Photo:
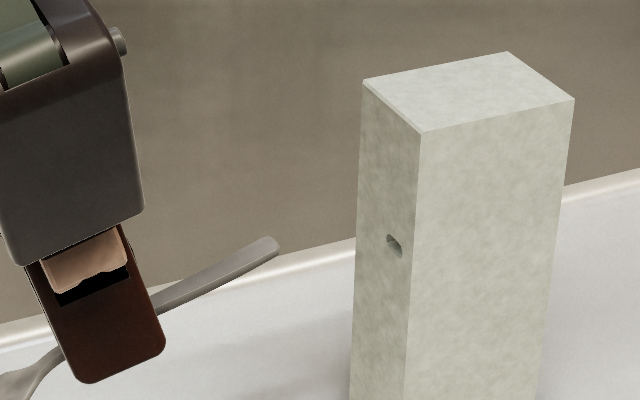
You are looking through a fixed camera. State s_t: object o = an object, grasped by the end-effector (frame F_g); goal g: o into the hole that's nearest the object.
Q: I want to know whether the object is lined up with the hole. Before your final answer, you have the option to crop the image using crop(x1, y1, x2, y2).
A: crop(150, 40, 500, 390)
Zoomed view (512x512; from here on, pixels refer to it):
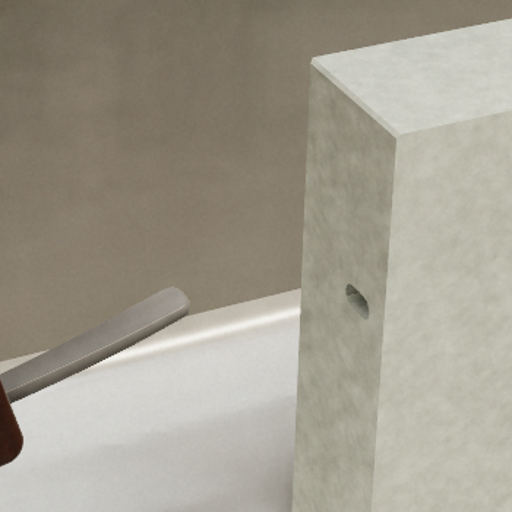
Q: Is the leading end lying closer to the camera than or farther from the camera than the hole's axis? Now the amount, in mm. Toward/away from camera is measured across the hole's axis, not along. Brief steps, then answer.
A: Leading end at [186, 296], hole at [357, 301]
Gap along the axis ≈ 26.1 mm
Pushed straight in, it lands at [331, 261]
Its miss has a component of 15.2 px farther from the camera
Scale that way ≈ 2.6 px/mm
Offset = 15.2 / 2.6 = 5.8 mm
Answer: Farther, 5.8 mm
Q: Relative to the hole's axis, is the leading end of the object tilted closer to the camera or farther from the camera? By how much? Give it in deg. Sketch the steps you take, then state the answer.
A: If it were straight, the object would be seen about 70° from end-on
It's seen about 80° from end-on
Its rear end leans 80 - 70 = 10° farther from the camera, so its leading end points closer to the camera
Answer: Closer, 10°
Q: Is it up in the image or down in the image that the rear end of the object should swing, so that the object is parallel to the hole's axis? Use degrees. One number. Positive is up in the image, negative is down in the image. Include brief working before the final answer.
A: Leading end at [186, 296]
20 mm back along its center line: [75, 356]
If it were straight, that would be at [68, 325]
The difference has a component of 31.7 px down in the image
At about 6.43 px/mm, that's 31.7 / 6.43 = 4.9 mm
Its rear end leans asin(4.9 / 20) = 14° that way, so its leading end points up in the image
Answer: 14
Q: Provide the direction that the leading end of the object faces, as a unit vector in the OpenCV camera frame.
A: [0.86, -0.46, 0.21]
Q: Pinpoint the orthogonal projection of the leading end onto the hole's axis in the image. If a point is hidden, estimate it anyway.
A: [210, 338]
